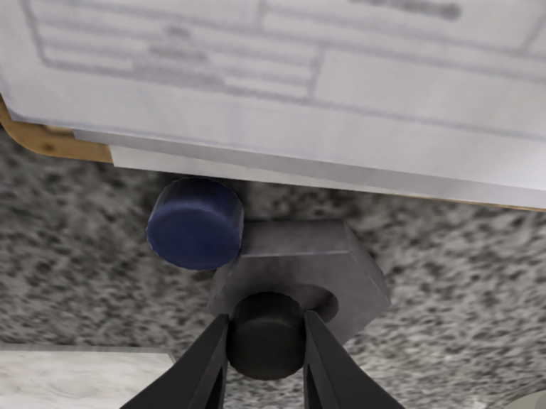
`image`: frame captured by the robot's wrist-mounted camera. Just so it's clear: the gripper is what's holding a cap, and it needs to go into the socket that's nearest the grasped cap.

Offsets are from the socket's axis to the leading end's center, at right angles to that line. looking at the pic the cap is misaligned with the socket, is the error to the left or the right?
to the left

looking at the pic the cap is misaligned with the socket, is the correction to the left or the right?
to the right

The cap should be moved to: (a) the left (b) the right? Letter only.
b

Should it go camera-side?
Yes.

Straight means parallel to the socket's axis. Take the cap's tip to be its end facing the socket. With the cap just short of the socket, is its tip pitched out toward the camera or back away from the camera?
Back away from the camera

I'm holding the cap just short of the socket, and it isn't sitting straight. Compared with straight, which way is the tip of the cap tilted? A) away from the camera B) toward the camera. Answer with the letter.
A
